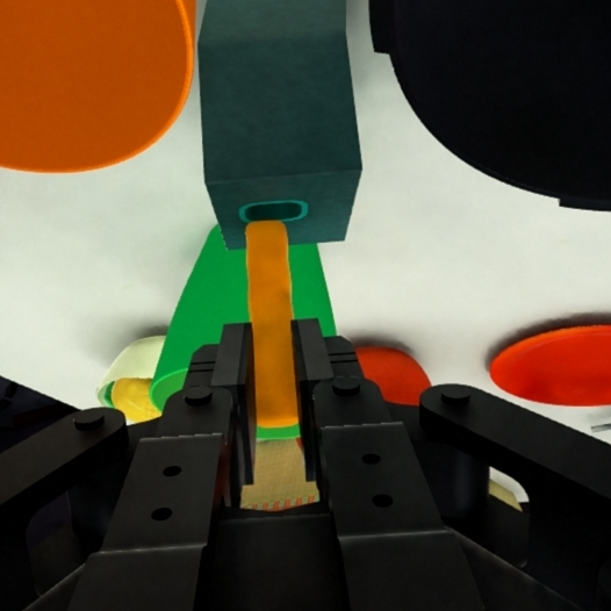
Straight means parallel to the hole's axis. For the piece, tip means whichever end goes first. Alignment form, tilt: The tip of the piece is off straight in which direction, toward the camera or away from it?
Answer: The tip is off straight by 13° away from the camera.

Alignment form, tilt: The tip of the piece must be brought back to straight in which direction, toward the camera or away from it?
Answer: The tip must be brought back 13° toward the camera.

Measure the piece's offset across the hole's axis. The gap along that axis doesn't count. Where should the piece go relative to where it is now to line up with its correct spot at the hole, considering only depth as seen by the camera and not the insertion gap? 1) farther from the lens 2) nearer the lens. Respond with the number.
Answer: 2

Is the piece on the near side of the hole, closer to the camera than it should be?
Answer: No

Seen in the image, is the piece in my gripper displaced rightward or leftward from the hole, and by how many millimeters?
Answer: Leftward, 2.5 mm

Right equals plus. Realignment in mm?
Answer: 2.5 mm

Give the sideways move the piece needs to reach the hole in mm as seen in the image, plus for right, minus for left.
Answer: +2.5 mm
